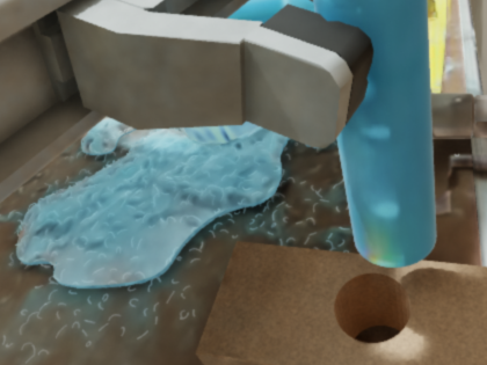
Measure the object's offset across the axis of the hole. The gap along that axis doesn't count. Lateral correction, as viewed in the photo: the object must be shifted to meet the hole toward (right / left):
Left

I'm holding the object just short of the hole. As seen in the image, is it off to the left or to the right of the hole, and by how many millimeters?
To the right, 8.6 mm

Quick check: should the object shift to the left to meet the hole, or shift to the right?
It should shift to the left.

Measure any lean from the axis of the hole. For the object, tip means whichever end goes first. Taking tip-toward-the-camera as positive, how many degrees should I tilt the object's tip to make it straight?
-8 degrees

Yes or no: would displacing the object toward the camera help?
Yes
